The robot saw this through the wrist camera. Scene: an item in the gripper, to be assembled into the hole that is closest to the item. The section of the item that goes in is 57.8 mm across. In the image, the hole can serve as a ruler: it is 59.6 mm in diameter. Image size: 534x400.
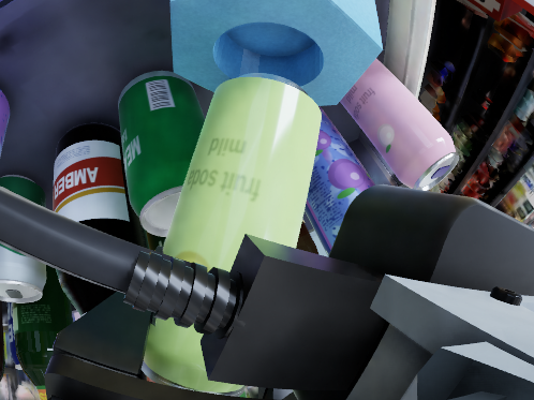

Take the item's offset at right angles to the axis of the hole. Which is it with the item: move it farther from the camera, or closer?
Move it closer to the camera, 10.7 mm.
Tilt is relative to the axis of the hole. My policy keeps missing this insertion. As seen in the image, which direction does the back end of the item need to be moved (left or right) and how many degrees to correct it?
Right, 7 degrees
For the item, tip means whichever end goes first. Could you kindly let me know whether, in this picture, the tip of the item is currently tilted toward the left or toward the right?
The tip is tilted toward the right.
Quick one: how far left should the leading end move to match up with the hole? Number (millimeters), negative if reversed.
3.2
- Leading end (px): x=270, y=96
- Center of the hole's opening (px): x=268, y=60
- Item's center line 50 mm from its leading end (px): x=247, y=185
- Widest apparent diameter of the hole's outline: 111 px
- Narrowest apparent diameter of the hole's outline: 67 px
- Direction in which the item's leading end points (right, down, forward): [0.26, -0.88, 0.40]
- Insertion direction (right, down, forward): [0.15, -0.90, 0.41]
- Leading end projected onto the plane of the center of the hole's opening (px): x=272, y=72
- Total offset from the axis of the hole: 11.2 mm
